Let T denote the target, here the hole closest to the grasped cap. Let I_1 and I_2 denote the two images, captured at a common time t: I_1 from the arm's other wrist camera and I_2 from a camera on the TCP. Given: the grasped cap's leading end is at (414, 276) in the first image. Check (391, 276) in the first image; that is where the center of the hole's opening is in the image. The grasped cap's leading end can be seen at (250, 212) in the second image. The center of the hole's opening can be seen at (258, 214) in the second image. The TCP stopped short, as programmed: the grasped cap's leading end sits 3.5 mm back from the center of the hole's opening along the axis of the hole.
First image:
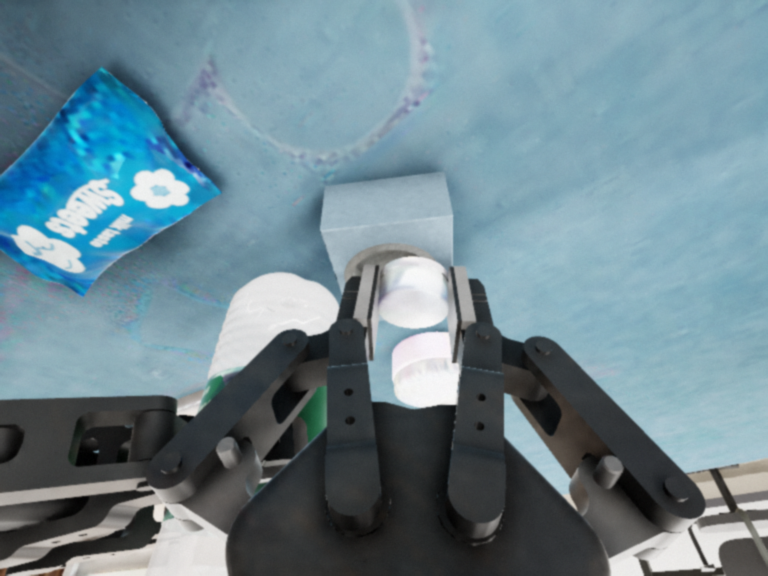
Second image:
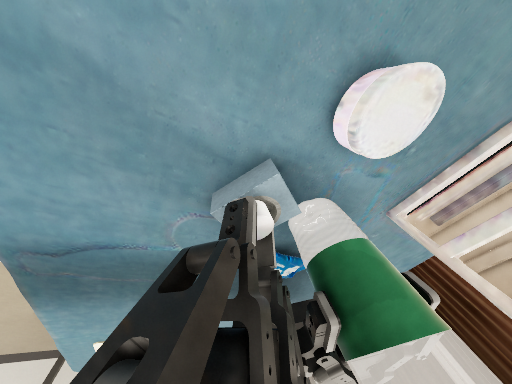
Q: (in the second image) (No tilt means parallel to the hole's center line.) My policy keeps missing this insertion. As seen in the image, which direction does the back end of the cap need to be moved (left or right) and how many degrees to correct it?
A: Left, 4 degrees

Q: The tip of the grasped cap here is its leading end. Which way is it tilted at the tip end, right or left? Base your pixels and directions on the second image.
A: left

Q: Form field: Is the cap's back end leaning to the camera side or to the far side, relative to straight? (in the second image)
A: The back end leans 5° to the far side.

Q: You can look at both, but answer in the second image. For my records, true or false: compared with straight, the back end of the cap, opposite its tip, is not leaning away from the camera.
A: False

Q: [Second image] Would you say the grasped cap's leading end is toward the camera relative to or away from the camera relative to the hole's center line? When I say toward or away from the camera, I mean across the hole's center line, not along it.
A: Toward

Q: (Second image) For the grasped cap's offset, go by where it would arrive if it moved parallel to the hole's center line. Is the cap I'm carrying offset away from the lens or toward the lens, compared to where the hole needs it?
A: It's offset toward the lens.

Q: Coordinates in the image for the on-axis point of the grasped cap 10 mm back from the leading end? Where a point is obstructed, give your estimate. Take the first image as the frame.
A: (413, 294)

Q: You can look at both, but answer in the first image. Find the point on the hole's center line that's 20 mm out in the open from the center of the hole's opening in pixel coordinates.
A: (393, 311)

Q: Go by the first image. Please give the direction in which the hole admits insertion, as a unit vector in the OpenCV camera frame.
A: [-0.02, -0.77, 0.63]

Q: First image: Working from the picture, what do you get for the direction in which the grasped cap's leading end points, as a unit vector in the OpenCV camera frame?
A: [0.07, -0.80, 0.60]

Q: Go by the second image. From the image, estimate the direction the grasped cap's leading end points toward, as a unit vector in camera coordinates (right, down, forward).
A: [-0.24, -0.62, 0.75]

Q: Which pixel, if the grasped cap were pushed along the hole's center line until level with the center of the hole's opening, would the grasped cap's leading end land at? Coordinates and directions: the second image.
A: (250, 209)

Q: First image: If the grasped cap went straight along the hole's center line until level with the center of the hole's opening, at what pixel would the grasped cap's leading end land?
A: (413, 270)
